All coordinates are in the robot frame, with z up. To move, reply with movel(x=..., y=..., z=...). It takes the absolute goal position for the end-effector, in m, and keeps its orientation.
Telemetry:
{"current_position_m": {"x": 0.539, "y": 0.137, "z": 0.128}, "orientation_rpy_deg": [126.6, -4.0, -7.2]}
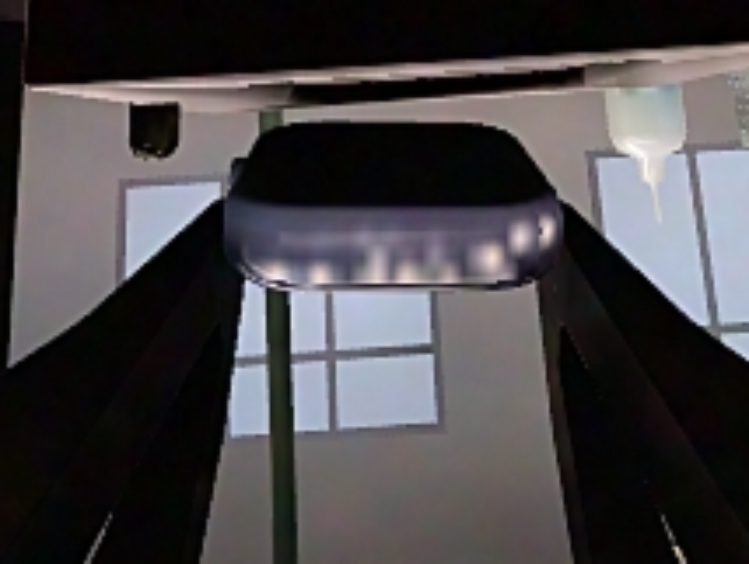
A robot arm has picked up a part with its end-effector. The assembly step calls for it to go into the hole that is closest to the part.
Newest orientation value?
[126.6, -4.0, -7.2]
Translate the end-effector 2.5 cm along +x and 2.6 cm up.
movel(x=0.564, y=0.137, z=0.154)
